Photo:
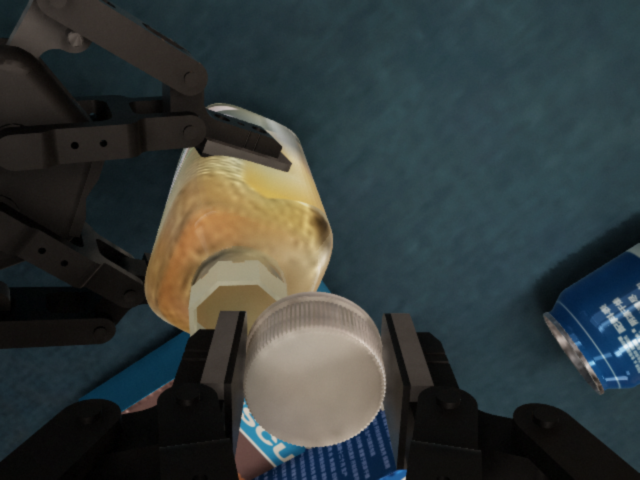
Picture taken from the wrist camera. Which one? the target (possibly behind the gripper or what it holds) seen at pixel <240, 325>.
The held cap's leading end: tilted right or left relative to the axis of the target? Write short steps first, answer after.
Leading end at (313, 353)
10 mm back along its center line: (314, 373)
If it were straight, that would be at (318, 373)
The difference has a component of 3.6 px left
At about 3.91 px/mm, that's 3.6 / 3.91 = 0.9 mm
Its rear end leans asin(0.9 / 10) = 5° that way, so its leading end points right
So: right
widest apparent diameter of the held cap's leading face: 137 px
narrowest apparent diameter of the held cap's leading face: 119 px
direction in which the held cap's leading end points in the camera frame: [-0.03, -0.36, 0.93]
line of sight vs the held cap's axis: 30 degrees
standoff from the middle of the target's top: 20.2 mm
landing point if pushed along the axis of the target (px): (306, 317)
